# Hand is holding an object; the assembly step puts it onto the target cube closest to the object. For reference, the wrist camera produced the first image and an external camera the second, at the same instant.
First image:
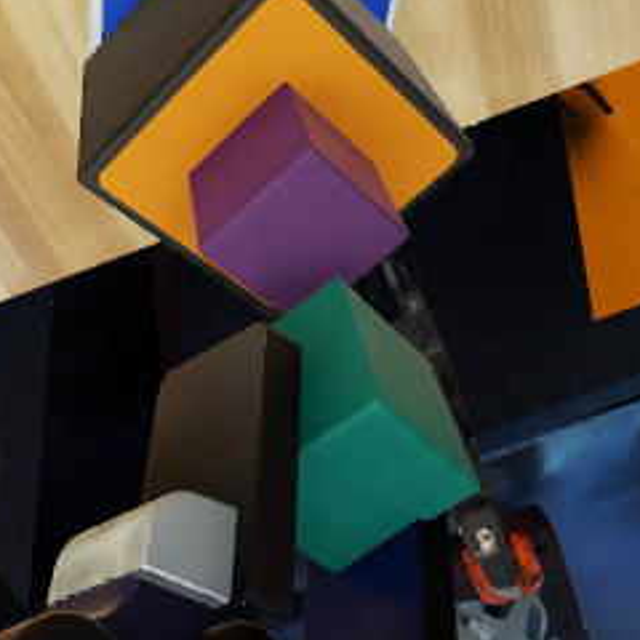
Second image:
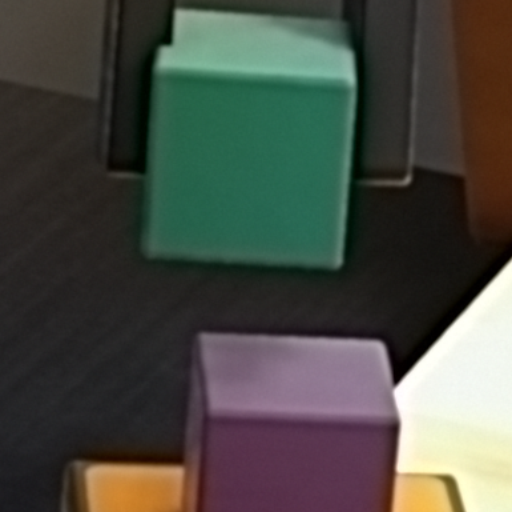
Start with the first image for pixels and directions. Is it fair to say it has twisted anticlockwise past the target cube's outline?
No
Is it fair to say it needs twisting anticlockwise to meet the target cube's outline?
Yes
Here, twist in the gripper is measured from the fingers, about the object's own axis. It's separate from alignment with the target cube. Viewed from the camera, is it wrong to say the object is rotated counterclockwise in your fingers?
Yes
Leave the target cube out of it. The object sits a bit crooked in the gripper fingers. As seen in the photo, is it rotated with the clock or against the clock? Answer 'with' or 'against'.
with
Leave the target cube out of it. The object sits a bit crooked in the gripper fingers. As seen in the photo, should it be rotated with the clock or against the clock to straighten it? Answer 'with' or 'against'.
against
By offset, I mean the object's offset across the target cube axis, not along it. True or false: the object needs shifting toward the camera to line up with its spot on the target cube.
True
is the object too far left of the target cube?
yes
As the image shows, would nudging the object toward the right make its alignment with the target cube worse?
No
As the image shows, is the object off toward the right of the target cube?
No
